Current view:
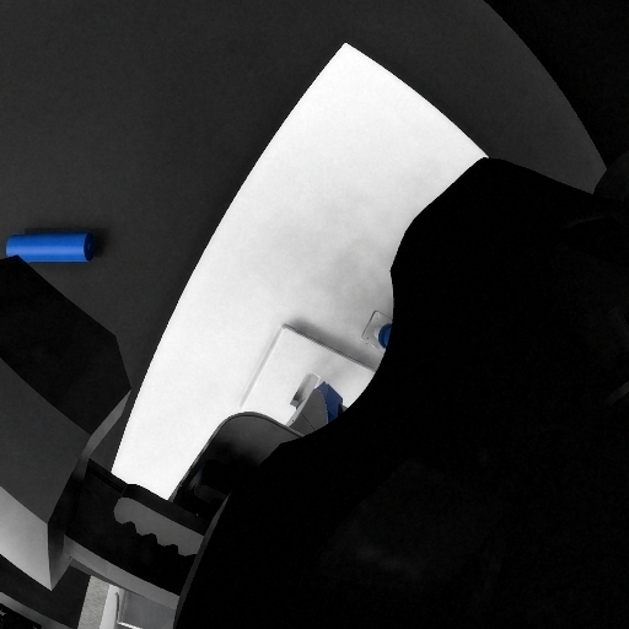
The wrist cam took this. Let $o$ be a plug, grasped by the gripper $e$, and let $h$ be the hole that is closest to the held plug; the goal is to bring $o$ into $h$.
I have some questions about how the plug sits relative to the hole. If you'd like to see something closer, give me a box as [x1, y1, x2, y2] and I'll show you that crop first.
[230, 330, 360, 460]
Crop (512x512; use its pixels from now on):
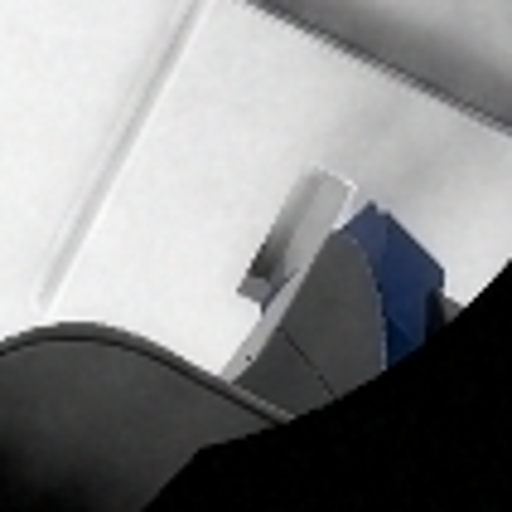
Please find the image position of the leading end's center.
[333, 270]
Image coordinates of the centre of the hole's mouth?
[296, 240]
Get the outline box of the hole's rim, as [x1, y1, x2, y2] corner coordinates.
[235, 162, 357, 313]
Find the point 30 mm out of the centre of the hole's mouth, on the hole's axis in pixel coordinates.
[363, 343]
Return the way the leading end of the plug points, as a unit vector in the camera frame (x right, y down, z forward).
[-0.14, -0.12, 0.98]
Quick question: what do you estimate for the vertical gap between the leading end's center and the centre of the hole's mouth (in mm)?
14.5 mm
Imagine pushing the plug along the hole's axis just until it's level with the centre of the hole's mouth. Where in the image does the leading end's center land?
[303, 225]
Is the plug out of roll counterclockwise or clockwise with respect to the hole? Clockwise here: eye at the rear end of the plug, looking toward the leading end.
clockwise
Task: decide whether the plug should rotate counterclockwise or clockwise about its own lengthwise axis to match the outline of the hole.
counterclockwise
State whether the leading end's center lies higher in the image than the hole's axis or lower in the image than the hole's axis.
higher
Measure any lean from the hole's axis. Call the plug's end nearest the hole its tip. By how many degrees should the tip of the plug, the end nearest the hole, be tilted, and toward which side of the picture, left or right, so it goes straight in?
8° to the left
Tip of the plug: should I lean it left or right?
Left.
